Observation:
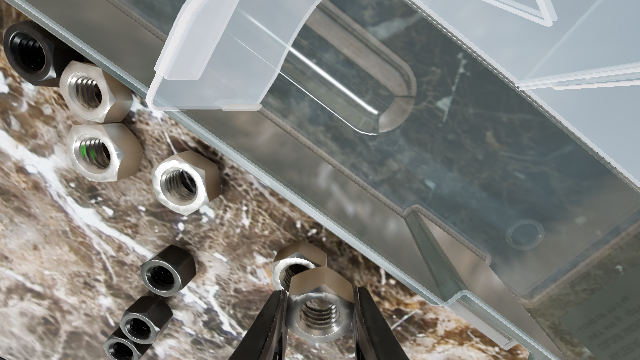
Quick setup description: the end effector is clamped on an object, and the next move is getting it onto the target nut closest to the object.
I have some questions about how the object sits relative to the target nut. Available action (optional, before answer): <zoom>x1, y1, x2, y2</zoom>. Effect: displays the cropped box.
<zoom>230, 190, 400, 360</zoom>
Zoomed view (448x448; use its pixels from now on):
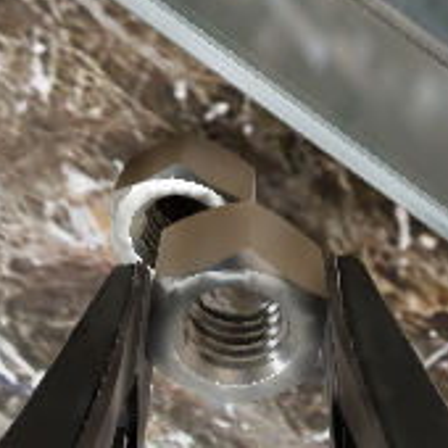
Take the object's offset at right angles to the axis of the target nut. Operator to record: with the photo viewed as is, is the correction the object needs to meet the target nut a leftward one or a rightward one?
Leftward
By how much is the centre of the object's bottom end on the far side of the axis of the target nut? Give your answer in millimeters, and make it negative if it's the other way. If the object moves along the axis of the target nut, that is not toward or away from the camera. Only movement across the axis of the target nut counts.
-3.6
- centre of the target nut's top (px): (178, 237)
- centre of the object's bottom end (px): (236, 269)
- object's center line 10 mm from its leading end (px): (234, 323)
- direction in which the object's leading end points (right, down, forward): [0.02, -0.30, 0.95]
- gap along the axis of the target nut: 8.1 mm
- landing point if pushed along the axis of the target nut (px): (241, 234)
